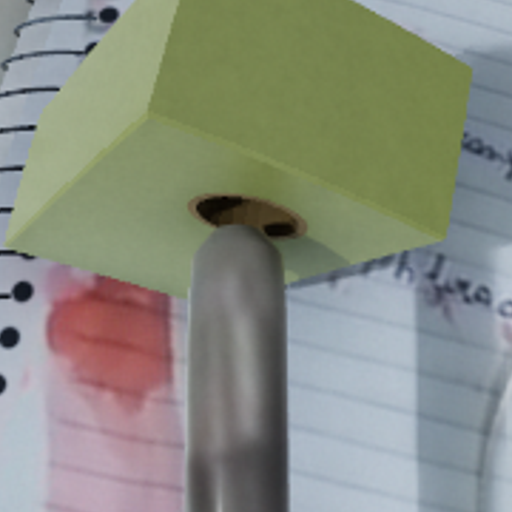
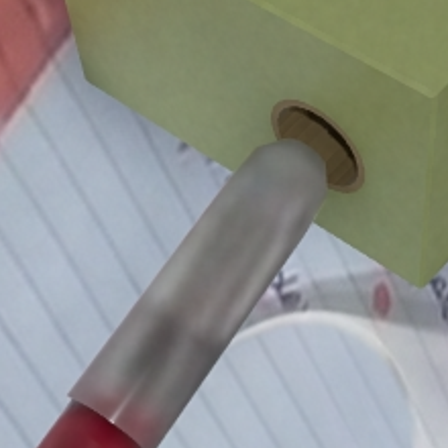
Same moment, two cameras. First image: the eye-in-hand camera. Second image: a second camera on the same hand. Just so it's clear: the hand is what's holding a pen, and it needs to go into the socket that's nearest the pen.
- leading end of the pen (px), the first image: x=237, y=228
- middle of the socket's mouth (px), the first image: x=247, y=217
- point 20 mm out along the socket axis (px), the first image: x=212, y=380
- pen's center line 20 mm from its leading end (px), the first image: x=237, y=396
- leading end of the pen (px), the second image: x=307, y=150
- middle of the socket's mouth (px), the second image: x=317, y=146
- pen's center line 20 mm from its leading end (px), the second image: x=211, y=283
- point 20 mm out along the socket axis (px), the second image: x=205, y=257
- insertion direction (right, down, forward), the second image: [0.69, -0.67, 0.26]
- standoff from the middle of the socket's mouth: 1.6 mm
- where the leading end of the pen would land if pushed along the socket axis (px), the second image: x=315, y=141
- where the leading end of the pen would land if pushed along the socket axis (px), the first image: x=240, y=215
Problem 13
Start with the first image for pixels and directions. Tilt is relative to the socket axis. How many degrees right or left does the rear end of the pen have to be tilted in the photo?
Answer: 11° left.
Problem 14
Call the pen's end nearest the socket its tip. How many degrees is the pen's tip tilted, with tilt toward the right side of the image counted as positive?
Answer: -11°
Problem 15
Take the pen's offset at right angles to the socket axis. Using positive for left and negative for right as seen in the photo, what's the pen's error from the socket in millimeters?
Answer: +0.8 mm
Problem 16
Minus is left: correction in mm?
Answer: 0.8 mm
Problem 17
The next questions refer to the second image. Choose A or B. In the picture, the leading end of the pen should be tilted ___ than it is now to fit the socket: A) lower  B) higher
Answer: A
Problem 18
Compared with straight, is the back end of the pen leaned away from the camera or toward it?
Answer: Away from the camera
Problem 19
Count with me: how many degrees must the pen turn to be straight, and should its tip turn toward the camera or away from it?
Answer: 7 degrees, away from the camera.
